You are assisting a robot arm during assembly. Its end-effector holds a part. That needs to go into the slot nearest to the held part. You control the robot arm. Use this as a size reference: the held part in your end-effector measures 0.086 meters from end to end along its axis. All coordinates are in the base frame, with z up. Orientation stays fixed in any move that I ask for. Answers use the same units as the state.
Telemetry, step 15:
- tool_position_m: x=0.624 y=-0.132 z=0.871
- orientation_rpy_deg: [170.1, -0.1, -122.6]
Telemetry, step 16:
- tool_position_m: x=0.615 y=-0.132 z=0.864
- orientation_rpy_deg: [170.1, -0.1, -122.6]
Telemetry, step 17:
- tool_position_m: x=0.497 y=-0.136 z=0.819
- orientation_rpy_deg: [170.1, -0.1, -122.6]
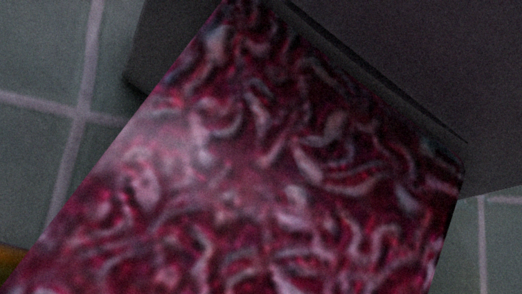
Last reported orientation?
[170.1, -0.1, -122.6]
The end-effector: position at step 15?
x=0.624 y=-0.132 z=0.871
